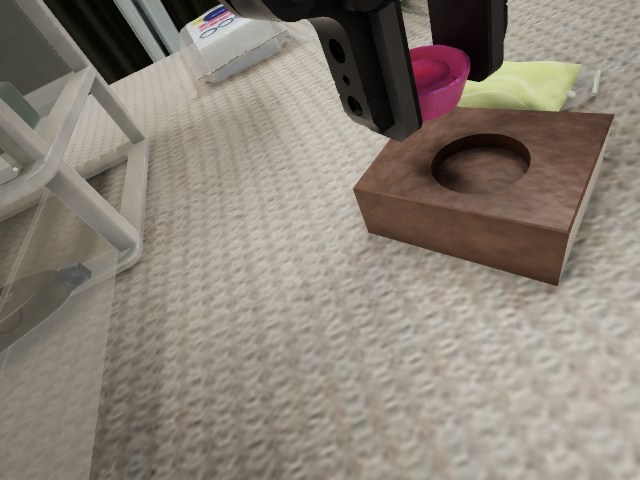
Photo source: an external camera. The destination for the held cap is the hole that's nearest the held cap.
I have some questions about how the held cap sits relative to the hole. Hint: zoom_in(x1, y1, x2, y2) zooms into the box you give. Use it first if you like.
zoom_in(250, 10, 600, 360)
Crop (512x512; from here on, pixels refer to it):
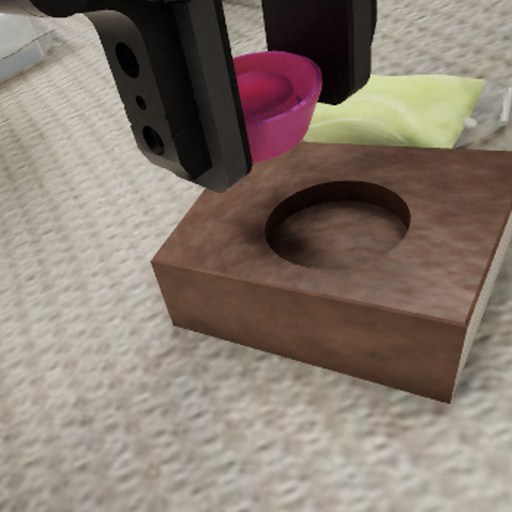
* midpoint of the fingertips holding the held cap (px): [260, 103]
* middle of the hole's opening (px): [334, 222]
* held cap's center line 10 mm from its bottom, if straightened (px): [245, 89]
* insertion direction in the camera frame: [0.32, 0.63, 0.70]
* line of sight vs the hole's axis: 50°
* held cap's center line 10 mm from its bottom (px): [247, 90]

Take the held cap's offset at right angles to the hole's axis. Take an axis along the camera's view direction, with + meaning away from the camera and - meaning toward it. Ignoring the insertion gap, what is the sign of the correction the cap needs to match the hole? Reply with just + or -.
-

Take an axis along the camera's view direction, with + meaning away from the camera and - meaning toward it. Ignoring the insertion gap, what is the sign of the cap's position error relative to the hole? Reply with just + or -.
+
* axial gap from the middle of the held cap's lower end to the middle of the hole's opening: 0.0246 m
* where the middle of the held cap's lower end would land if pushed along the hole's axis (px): [263, 215]
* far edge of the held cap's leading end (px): [251, 100]

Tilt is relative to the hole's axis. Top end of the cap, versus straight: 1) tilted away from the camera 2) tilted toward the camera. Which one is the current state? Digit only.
2

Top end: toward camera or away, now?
toward
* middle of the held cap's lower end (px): [251, 131]

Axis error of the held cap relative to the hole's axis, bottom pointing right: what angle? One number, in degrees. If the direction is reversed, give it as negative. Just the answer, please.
-3

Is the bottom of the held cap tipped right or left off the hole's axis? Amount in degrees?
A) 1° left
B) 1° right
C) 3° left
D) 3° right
C
